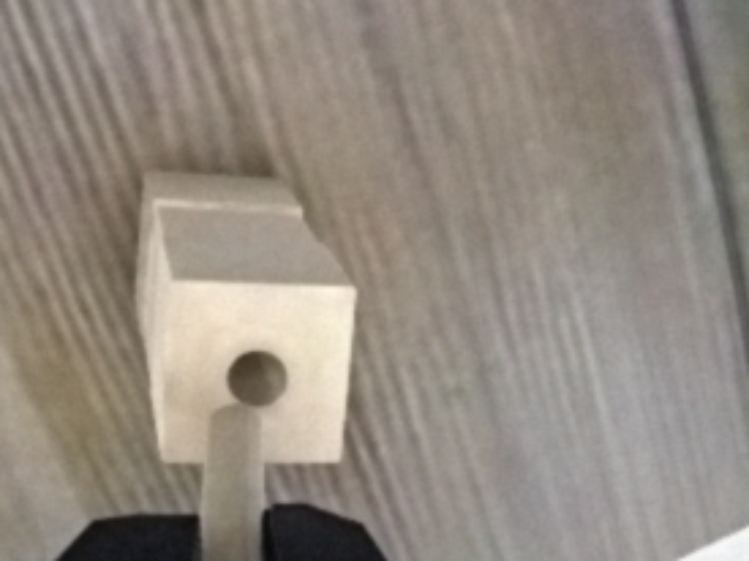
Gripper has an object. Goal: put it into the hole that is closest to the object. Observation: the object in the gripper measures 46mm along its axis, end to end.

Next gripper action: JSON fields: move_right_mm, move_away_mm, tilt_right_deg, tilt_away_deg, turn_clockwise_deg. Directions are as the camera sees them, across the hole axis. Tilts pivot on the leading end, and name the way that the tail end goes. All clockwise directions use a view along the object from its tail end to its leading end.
{"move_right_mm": 5.7, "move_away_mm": -5.1, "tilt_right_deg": 9, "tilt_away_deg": -2, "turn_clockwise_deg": 0}
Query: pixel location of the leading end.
[234, 427]
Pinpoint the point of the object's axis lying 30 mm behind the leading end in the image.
[232, 540]
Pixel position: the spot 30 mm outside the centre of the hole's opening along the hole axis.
[291, 466]
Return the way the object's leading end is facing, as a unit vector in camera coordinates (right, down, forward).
[-0.08, -0.26, 0.96]
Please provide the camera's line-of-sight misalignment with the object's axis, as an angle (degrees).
30°
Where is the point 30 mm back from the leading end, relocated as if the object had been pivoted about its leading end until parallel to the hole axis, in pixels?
[265, 522]
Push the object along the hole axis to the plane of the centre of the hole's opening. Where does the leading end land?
[232, 419]
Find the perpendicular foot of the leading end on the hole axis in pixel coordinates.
[259, 386]
